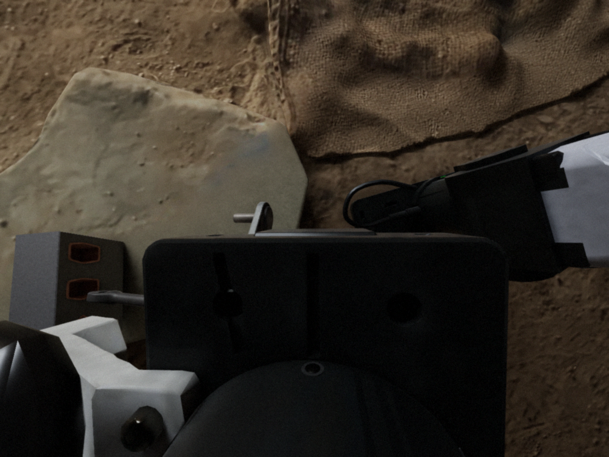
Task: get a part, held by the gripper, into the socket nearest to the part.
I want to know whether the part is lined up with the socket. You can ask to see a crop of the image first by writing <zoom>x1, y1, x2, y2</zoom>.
<zoom>30, 230, 170, 370</zoom>
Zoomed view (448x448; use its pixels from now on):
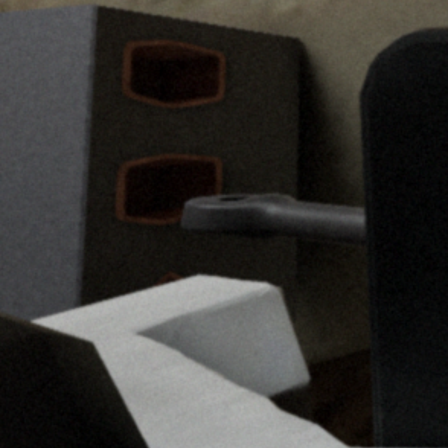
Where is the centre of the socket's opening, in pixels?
[173, 188]
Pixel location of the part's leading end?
[204, 210]
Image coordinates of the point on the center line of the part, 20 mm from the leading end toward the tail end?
[283, 215]
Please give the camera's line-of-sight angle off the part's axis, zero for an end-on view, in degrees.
41
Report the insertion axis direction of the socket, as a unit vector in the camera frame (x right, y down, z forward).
[-0.99, 0.09, -0.08]
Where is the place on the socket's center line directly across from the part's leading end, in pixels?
[224, 182]
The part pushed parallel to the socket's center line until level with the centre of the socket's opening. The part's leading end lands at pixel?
[151, 215]
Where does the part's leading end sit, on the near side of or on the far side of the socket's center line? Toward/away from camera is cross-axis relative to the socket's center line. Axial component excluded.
Near side
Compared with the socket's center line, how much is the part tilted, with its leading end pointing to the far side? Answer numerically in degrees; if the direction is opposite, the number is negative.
13
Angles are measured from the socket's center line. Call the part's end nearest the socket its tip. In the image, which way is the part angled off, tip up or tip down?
Tip up
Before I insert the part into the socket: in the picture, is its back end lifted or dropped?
Dropped
